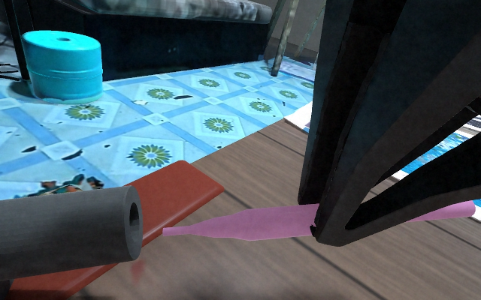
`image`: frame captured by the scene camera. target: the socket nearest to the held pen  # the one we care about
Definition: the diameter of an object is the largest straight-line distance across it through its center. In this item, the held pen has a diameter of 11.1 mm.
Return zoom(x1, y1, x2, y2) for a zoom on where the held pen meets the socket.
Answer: zoom(100, 120, 280, 300)
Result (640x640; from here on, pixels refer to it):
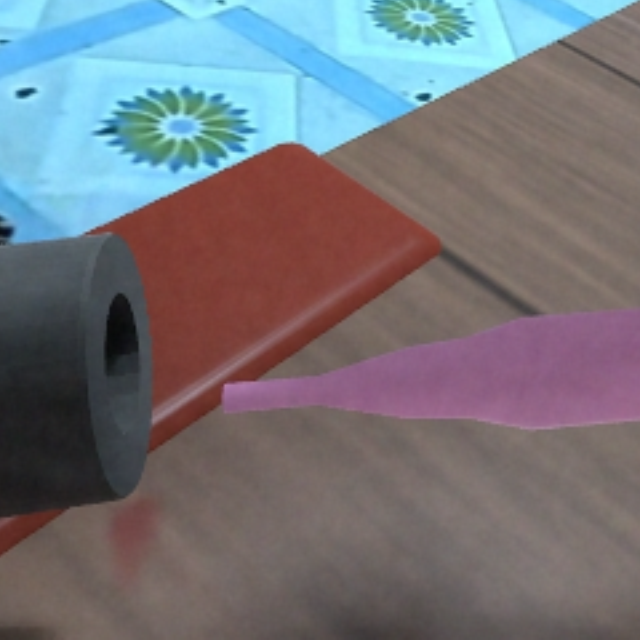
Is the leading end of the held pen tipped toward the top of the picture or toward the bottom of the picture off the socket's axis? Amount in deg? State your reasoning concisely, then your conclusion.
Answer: Leading end at x=225, y=398
30 mm back along its center line: x=525, y=372
If it were straight, that would be at x=523, y=356
The difference has a component of 15.7 px toward the bottom of the picture
At about 10.07 px/mm, that's 15.7 / 10.07 = 1.6 mm
Its rear end leans asin(1.6 / 30) = 3° that way, so its leading end points toward the top of the picture
So: up, 3°
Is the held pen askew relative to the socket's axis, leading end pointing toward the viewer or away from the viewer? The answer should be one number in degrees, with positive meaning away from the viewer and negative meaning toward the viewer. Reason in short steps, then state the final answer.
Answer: If it were straight, the held pen would be seen about 81° from end-on
It's seen about 80° from end-on
Its rear end leans 81 - 80 = 1° toward the viewer, so its leading end points away from the viewer
So: +1
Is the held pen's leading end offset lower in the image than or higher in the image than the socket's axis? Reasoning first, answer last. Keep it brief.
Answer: Leading end at x=225, y=398, socket at x=123, y=361
Gap along the axis ≈ 8.9 mm
Pushed straight in, it lands at x=131, y=411
Its miss has a component of 50.9 px toward the bottom of the picture
Scale that way ≈ 10.67 px/mm
Offset = 50.9 / 10.67 = 4.8 mm
So: lower
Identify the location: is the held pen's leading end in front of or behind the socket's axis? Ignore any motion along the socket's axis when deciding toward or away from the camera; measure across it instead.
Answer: behind
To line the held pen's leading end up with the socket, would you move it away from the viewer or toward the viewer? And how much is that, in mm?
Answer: toward, 2.2 mm
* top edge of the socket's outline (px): x=120, y=292
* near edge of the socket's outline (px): x=104, y=362
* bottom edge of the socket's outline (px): x=126, y=432
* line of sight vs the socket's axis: 76°
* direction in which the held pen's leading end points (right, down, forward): [-0.99, 0.05, -0.11]
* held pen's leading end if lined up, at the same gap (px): x=218, y=348
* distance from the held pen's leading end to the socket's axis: 5.2 mm
